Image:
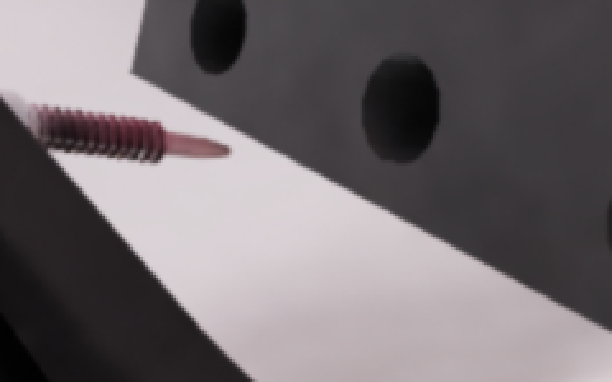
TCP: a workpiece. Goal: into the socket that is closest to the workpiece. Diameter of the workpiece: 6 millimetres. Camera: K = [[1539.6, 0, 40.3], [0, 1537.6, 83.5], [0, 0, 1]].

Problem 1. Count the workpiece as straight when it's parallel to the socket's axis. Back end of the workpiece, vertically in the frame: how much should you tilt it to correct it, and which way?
3°, down
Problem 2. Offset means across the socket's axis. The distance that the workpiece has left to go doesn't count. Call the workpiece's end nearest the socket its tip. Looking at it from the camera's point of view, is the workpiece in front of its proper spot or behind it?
behind
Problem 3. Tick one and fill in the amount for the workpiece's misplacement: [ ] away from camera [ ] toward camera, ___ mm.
Away from camera, 5 mm
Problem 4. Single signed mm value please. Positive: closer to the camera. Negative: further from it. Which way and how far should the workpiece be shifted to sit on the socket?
5
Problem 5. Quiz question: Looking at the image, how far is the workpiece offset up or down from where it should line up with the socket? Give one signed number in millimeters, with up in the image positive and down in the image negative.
-5 mm
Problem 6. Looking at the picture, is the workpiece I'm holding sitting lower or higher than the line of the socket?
lower
